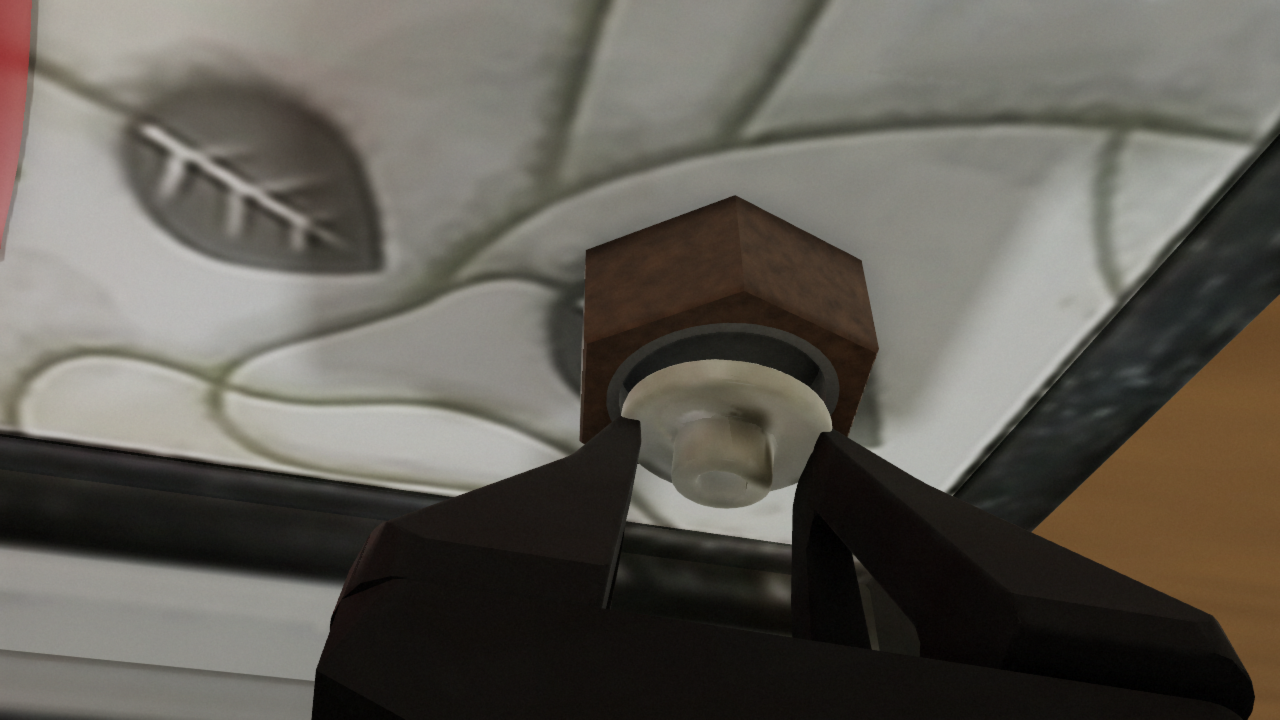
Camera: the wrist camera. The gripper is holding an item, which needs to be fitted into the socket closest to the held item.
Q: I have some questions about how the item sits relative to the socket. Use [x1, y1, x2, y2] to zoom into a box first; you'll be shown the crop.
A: [600, 190, 970, 560]
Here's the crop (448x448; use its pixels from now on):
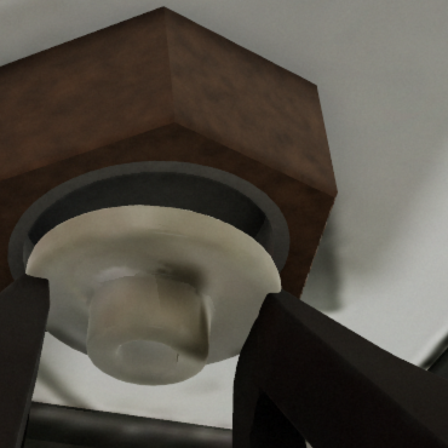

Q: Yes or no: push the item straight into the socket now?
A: No. Tilt the item's rear end 7° to the right and 2° nearer to the camera, pivoting on its leading end. Move the item 5 mm further from the camera. Then slide it straight in.
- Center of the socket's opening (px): x=148, y=254
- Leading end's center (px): x=152, y=276
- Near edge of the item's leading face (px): x=146, y=199
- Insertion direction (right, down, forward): [-0.02, -0.77, 0.64]
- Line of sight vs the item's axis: 56°
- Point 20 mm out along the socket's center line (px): x=159, y=392
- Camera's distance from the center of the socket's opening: 17.2 cm
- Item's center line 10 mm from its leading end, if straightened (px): x=158, y=346
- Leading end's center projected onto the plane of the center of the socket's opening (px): x=149, y=231
